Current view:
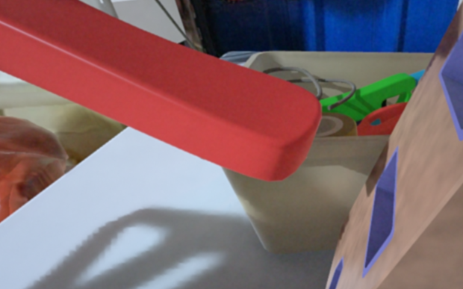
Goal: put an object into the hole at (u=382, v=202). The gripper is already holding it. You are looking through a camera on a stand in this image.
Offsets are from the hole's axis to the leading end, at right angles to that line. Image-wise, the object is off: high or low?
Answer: High
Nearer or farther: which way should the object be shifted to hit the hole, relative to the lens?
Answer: Nearer
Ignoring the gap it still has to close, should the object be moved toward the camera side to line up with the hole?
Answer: Yes
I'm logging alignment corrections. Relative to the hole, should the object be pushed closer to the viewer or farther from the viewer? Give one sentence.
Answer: It should be pushed closer to the viewer.
